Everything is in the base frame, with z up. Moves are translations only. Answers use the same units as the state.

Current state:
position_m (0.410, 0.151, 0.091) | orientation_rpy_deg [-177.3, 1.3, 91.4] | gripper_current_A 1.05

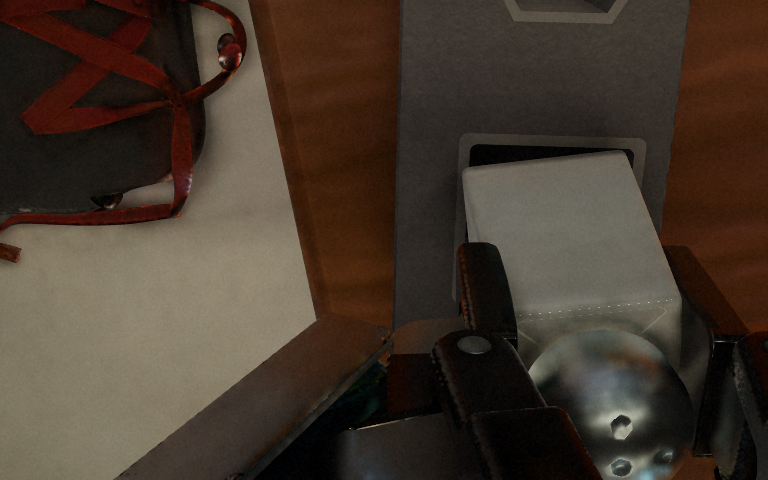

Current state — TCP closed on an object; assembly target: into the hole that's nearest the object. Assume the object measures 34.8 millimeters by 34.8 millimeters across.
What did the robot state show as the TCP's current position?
(0.410, 0.151, 0.091)
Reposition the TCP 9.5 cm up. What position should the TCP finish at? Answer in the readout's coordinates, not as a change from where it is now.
(0.410, 0.151, 0.186)
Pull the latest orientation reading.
[-177.3, 1.3, 91.4]
